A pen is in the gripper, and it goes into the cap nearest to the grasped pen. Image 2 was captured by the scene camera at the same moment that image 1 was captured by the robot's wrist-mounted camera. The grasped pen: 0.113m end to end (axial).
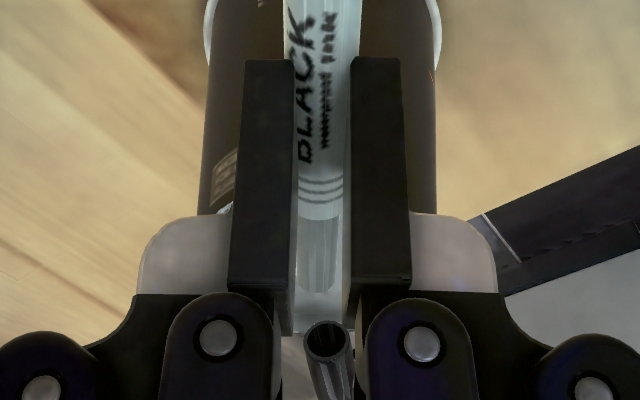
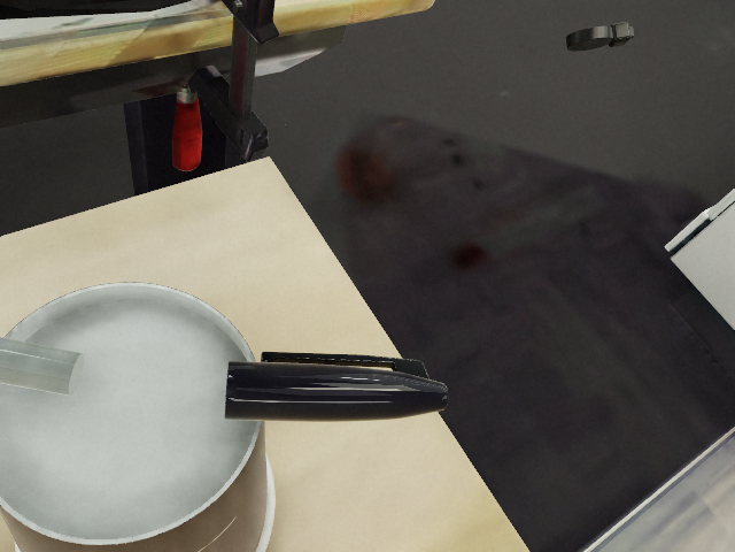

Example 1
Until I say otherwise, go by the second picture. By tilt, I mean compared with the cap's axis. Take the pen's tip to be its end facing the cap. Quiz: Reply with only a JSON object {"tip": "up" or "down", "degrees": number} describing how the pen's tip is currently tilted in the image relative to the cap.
{"tip": "down", "degrees": 9}
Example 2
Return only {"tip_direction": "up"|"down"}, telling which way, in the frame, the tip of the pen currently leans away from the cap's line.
{"tip_direction": "down"}
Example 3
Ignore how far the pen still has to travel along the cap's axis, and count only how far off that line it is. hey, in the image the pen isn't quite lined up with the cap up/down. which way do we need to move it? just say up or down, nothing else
down
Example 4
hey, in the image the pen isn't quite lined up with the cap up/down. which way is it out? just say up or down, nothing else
up
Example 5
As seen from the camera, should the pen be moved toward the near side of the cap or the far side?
far
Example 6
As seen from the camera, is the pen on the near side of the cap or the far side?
near
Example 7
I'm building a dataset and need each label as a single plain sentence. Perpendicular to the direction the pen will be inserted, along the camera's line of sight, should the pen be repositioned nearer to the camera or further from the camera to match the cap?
It should be repositioned further from the camera.
